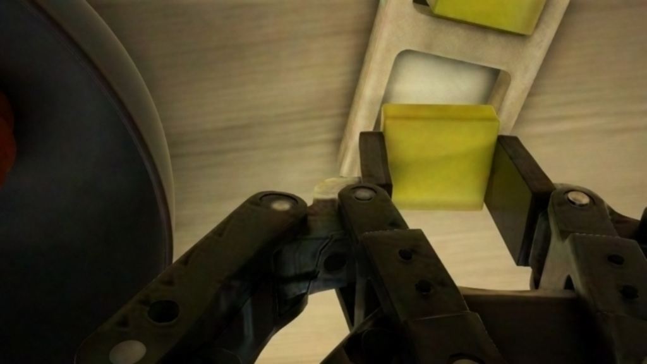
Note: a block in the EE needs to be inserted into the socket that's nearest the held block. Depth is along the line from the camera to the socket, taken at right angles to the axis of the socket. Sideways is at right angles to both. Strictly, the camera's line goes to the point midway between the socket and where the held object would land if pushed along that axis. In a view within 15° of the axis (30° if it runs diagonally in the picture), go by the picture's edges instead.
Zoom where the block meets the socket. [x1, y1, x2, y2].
[280, 0, 560, 280]
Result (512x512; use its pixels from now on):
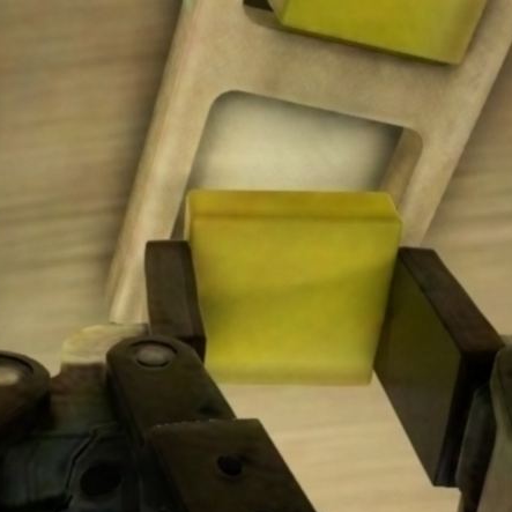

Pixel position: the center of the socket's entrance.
(288, 209)

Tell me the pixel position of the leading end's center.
(276, 273)

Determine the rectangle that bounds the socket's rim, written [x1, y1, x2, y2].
[157, 85, 430, 317]

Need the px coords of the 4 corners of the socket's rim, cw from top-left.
(215, 85), (430, 132), (351, 317), (157, 279)

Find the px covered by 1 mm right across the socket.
5.5

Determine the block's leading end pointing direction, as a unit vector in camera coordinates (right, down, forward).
[0.02, -0.56, 0.83]

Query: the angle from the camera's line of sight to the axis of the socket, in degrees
27.7 degrees

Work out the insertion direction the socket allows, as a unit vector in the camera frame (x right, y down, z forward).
[0.00, -0.53, 0.85]

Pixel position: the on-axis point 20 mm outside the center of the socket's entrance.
(309, 260)

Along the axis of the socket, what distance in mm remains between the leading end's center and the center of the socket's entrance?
20.2 mm

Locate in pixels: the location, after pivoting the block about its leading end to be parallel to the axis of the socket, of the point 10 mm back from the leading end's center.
(287, 303)

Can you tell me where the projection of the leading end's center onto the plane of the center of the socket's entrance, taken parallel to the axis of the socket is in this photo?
(258, 221)

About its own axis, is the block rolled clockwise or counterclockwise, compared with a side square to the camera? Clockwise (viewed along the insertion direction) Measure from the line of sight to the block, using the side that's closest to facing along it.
Clockwise

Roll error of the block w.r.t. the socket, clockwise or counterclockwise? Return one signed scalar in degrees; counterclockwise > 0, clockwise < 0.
12.4

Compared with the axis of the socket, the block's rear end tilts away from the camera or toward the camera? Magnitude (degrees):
Away, 1.2 degrees

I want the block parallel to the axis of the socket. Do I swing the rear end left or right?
Right

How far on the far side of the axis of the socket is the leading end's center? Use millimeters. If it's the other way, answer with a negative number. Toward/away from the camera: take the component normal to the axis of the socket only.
0.1
